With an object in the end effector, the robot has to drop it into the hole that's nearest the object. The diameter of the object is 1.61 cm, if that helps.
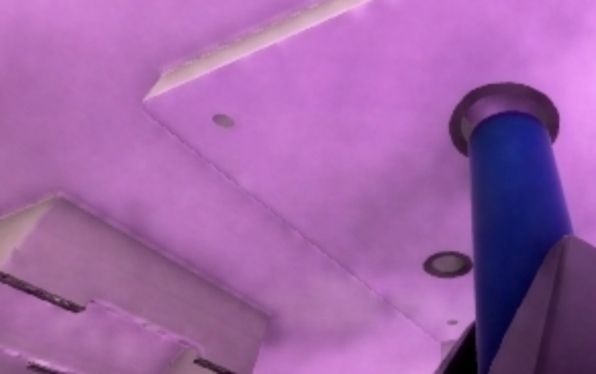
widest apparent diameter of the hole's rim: 87 px
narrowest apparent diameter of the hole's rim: 64 px
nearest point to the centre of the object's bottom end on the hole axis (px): (505, 136)
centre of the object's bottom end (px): (509, 143)

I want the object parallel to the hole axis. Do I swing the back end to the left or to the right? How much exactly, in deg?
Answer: left, 1°
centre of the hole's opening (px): (504, 128)
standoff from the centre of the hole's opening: 2.5 mm
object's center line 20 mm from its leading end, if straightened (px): (518, 225)

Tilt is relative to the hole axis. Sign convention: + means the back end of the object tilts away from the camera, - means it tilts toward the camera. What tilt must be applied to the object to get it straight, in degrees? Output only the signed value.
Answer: +4

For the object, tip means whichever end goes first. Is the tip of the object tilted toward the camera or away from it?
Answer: away

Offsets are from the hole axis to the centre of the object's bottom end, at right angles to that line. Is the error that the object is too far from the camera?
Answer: Yes

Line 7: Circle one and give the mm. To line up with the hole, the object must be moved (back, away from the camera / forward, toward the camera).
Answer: Forward, toward the camera, 1.9 mm
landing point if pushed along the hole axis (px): (508, 134)
